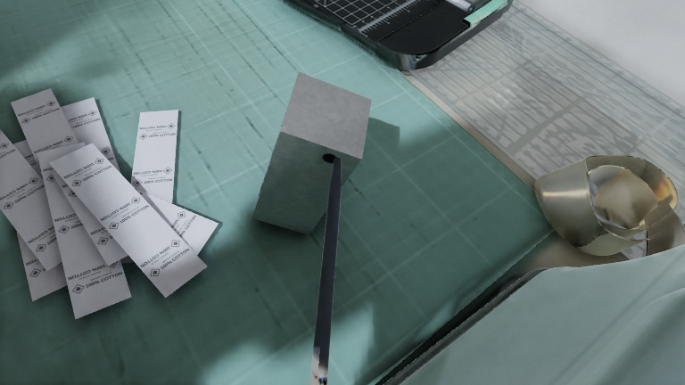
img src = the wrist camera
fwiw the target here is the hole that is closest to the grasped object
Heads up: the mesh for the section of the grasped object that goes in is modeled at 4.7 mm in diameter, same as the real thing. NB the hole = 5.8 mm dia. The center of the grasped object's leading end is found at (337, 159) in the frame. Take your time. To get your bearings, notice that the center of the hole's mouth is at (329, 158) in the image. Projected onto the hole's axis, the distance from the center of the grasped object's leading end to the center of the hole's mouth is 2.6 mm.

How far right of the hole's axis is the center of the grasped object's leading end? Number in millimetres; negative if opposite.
+3
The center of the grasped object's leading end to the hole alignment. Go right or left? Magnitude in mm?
3 mm left
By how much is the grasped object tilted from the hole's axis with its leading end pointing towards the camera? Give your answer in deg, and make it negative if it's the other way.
+1
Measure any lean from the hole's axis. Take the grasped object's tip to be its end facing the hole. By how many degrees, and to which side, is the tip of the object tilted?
5° to the left
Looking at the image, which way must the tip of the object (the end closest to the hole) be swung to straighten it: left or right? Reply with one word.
right
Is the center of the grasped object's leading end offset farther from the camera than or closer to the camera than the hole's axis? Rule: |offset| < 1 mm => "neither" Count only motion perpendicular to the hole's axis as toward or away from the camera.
Closer
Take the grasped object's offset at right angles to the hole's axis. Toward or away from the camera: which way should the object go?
Away from the camera
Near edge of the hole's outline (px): (330, 154)
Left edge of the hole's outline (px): (322, 156)
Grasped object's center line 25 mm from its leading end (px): (332, 217)
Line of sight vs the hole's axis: 53°
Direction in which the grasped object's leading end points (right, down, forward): [0.06, -0.85, 0.52]
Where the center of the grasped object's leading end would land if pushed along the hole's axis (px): (338, 154)
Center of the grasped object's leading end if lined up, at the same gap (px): (328, 163)
